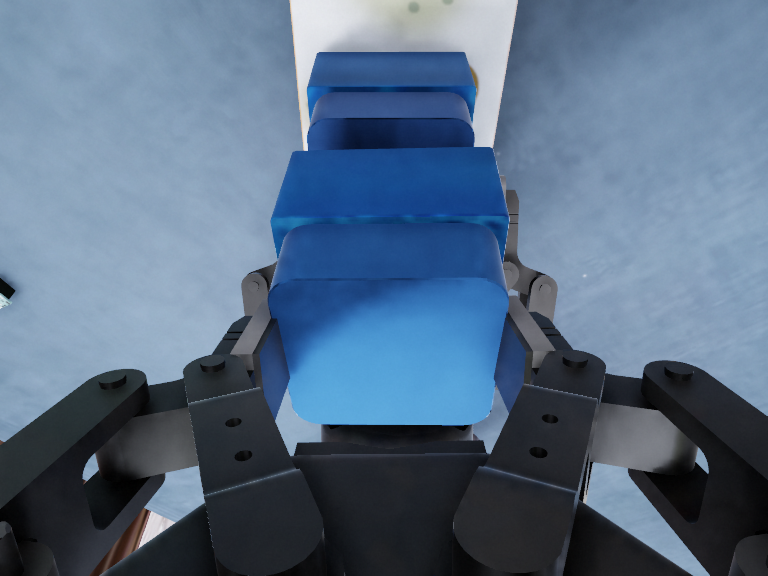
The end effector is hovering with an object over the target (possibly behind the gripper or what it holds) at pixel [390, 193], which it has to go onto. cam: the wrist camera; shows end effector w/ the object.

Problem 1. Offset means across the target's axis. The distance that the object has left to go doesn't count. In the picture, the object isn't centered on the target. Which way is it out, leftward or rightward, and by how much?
Rightward, 1.2 mm
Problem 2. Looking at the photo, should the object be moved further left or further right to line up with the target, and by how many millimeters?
Further left, 1.2 mm
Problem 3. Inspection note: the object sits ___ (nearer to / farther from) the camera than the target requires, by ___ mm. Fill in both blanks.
Farther from, 3.1 mm
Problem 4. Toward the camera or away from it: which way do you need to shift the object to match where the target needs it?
Toward
